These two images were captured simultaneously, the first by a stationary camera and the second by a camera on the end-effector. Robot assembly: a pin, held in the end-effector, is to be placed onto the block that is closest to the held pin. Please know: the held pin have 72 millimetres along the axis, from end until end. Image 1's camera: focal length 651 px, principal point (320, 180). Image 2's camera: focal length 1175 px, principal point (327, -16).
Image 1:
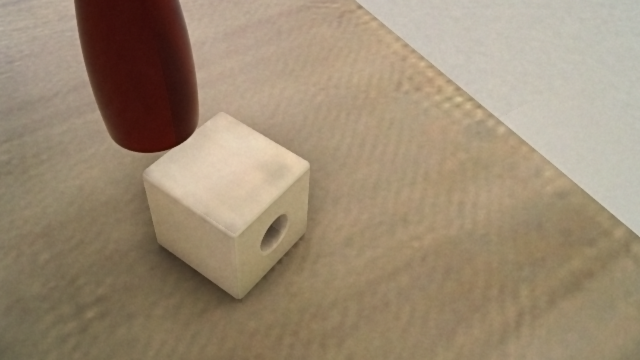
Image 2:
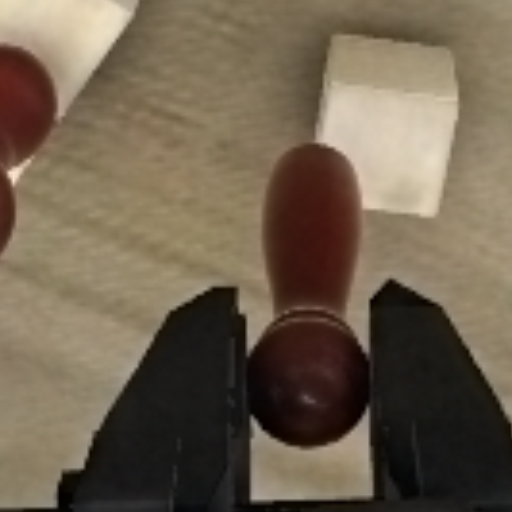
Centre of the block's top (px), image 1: (227, 166)
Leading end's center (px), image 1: (154, 123)
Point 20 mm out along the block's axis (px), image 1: (224, 103)
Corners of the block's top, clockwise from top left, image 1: (139, 171), (221, 107), (312, 161), (234, 235)
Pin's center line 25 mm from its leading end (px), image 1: (129, 14)
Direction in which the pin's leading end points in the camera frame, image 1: [-0.02, 0.68, 0.73]
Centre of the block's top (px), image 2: (384, 153)
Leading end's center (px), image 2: (313, 183)
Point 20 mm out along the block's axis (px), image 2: (389, 201)
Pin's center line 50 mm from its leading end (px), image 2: (309, 328)
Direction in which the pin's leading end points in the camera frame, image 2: [0.00, -0.29, 0.96]
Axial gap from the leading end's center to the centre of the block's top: 23 mm
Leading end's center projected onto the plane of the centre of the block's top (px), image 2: (313, 128)
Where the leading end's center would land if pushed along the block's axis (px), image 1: (166, 198)

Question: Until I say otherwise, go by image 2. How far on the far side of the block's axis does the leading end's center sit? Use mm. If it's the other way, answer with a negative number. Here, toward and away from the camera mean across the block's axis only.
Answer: -7

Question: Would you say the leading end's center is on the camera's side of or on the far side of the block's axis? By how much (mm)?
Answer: Camera's side, 7 mm

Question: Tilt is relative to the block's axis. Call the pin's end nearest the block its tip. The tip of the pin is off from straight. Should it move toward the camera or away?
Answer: toward

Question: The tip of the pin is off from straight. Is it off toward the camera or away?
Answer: away
